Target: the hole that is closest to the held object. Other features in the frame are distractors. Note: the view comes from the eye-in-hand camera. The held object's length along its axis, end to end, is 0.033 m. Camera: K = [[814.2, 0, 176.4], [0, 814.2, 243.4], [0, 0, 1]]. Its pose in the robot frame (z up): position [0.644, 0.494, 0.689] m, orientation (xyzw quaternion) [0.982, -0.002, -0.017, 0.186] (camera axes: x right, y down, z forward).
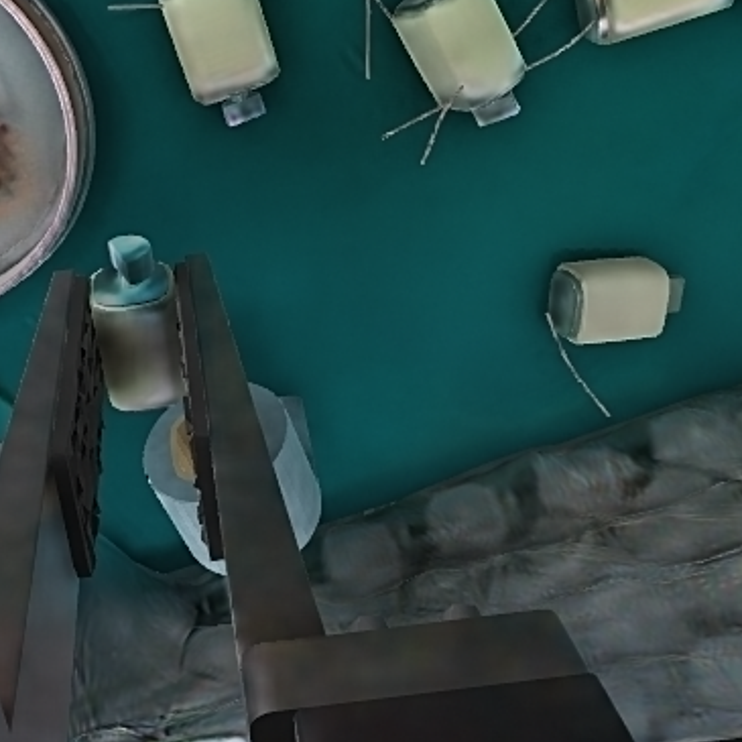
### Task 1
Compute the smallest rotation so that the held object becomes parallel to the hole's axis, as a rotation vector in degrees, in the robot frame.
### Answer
[3, -2, 14]
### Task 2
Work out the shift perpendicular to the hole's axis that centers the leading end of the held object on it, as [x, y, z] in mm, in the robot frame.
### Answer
[5.5, 2.9, -3.7]
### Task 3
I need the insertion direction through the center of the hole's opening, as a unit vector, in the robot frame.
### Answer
[0.34, -0.92, -0.22]
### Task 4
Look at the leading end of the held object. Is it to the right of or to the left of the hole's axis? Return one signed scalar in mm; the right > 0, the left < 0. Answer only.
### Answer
-7.0
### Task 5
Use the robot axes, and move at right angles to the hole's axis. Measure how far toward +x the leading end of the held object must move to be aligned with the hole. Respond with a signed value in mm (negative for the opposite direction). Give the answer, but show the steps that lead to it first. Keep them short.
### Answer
Move to the right ≈ 7.0 mm, along [0.87, 0.39, -0.28]
Move further from the camera ≈ 1.8 mm, along [-0.34, 0.09, -0.93]
x: 7.0 × 0.87 + 1.8 × -0.34 = 5.5 mm
Answer: 5.5
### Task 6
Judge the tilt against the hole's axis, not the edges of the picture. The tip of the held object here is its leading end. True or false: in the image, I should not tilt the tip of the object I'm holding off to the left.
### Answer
True
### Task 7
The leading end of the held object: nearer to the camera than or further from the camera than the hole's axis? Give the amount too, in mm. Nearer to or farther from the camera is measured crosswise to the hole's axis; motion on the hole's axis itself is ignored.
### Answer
1.8 mm nearer
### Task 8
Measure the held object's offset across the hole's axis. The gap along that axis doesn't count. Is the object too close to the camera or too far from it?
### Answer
Too close
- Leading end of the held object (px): (149, 388)
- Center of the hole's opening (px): (213, 437)
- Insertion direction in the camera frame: [0.36, 0.77, 0.52]
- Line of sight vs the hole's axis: 45 deg
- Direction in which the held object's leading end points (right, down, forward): [0.11, 0.85, 0.52]
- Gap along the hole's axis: 21.6 mm
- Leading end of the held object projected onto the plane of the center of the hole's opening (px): (187, 459)
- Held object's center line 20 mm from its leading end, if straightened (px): (108, 314)
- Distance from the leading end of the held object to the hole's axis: 7.2 mm
